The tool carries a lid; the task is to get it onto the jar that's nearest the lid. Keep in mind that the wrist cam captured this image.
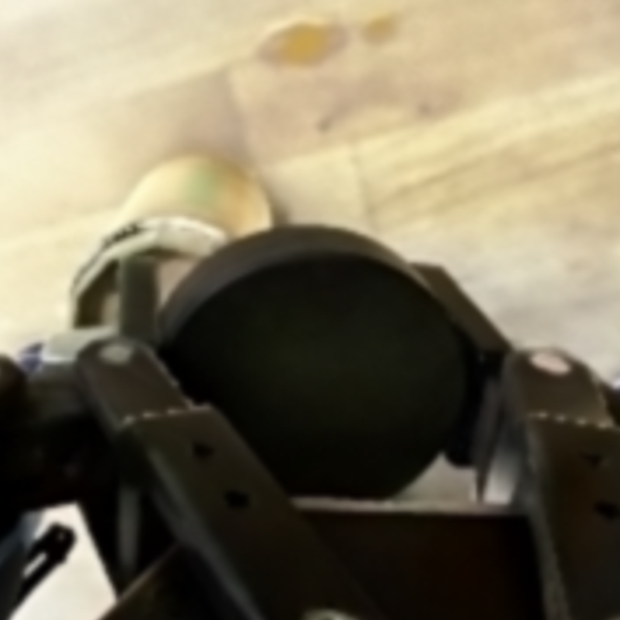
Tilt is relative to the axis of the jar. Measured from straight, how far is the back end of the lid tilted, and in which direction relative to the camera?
3.6°, away from the camera
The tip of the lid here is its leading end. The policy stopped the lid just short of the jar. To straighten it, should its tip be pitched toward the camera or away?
Its tip should be pitched away from the camera.
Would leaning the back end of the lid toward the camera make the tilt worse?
No
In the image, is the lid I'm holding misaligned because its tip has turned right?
No
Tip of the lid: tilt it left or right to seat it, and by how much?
Right by 8.9°
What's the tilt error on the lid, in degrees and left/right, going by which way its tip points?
8.9° left
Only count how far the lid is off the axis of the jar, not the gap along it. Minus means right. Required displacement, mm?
24.7 mm
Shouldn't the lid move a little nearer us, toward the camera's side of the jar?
No
